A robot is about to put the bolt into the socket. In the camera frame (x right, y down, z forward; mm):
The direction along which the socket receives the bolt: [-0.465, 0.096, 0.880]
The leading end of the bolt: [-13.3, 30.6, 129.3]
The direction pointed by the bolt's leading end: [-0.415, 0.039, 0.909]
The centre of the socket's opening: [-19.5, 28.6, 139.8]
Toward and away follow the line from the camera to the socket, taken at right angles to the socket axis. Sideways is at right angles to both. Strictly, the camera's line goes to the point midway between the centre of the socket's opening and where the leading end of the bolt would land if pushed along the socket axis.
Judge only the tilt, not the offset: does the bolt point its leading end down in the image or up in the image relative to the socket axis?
Up
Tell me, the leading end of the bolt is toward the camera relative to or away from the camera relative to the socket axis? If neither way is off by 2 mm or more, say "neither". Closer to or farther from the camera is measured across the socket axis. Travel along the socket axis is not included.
neither
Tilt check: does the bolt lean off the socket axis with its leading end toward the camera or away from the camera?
Away
